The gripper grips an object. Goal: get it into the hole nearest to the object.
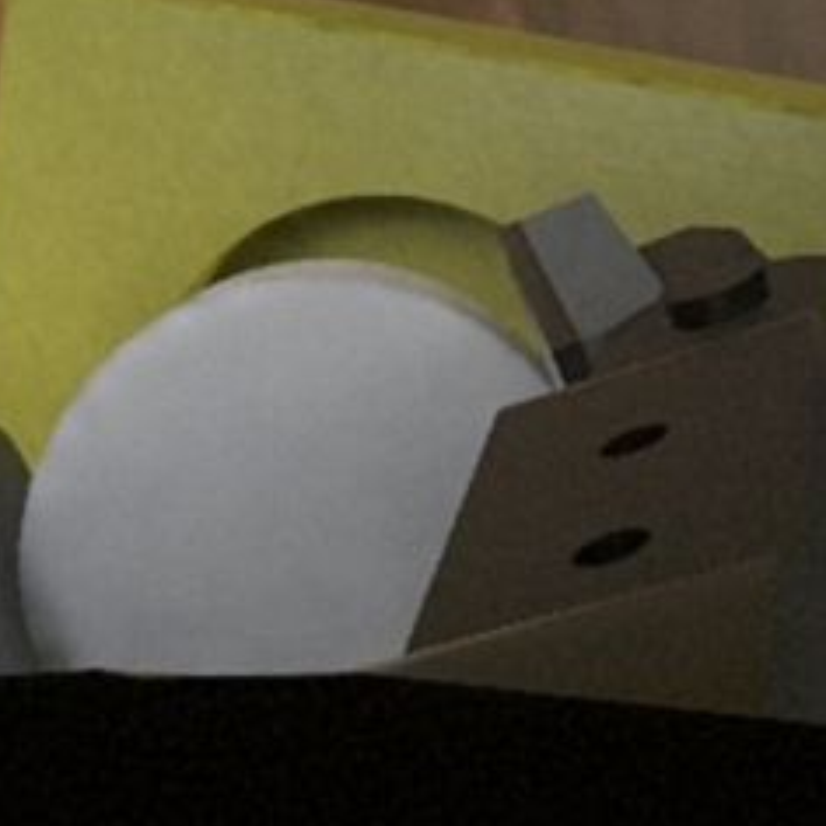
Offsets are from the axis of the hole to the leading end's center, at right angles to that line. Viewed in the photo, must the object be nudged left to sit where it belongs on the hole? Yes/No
Yes
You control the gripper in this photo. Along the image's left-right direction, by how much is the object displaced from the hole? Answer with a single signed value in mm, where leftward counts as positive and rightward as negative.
-2 mm
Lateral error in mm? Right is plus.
2 mm
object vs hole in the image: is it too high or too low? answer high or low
high
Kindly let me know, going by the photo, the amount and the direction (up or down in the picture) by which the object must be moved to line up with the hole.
Down, 4 mm
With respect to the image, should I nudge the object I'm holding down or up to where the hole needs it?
down
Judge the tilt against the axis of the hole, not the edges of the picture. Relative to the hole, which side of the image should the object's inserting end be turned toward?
Right
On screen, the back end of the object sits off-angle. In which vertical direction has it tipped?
Up
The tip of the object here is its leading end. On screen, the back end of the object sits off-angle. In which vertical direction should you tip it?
Down
